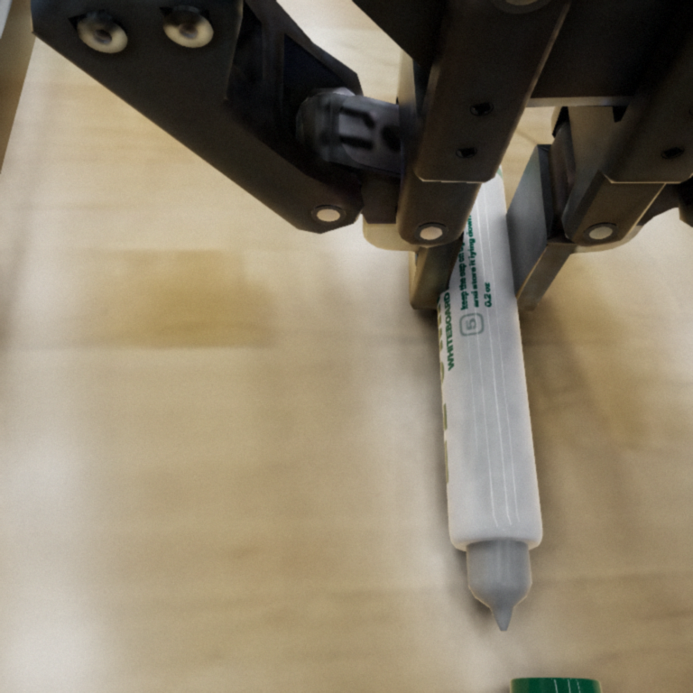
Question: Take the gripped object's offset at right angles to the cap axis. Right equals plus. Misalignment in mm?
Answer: -8 mm
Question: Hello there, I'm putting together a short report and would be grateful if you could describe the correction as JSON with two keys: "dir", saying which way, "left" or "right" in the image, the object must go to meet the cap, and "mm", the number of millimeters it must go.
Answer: {"dir": "right", "mm": 8}
